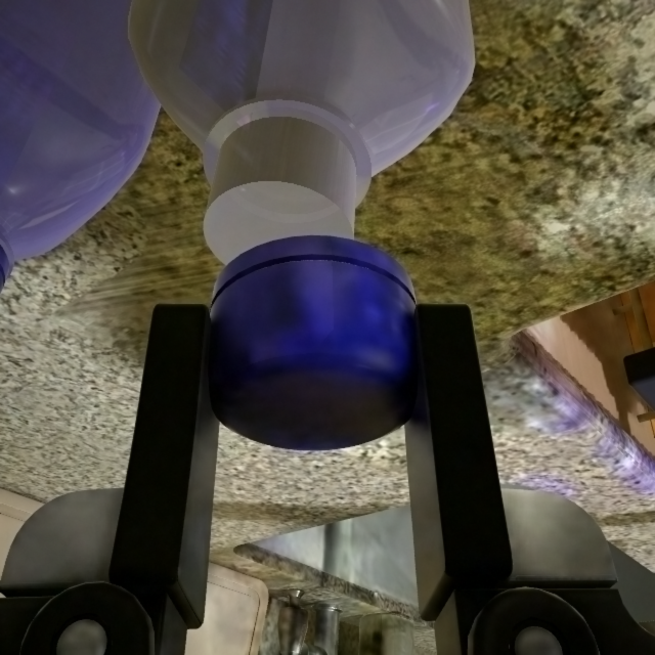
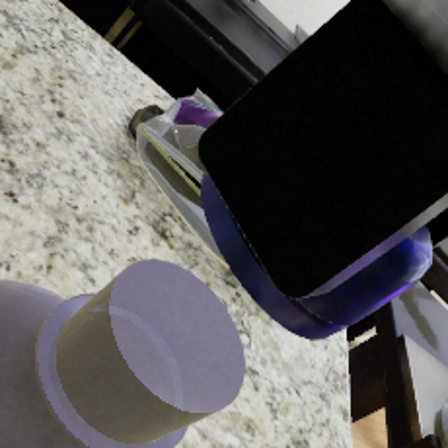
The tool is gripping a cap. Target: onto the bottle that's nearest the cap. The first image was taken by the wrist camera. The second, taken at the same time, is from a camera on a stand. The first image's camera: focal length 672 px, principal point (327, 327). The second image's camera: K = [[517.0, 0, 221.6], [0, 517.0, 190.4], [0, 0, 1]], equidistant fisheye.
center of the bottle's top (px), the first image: (278, 238)
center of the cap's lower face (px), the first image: (313, 302)
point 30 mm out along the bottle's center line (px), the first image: (256, 387)
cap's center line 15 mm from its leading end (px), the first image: (314, 388)
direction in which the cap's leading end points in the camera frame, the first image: [-0.02, -0.83, 0.56]
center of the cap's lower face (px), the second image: (274, 247)
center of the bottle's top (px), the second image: (183, 332)
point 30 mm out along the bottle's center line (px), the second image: (338, 220)
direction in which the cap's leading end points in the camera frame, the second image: [-0.72, 0.57, 0.40]
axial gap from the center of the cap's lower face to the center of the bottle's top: 17 mm
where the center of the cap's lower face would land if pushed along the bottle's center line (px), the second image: (201, 302)
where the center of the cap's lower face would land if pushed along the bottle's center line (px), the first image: (321, 223)
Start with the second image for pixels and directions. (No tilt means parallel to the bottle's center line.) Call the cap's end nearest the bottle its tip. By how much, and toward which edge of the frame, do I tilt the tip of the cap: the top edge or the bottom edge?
2° toward the bottom edge
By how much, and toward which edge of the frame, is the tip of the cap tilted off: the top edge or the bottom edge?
2° toward the top edge
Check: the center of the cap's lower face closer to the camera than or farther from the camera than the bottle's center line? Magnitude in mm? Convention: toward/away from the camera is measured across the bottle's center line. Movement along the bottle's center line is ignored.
farther, 8 mm
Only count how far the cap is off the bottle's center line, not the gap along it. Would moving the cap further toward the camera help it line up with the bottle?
Yes
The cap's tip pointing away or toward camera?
toward
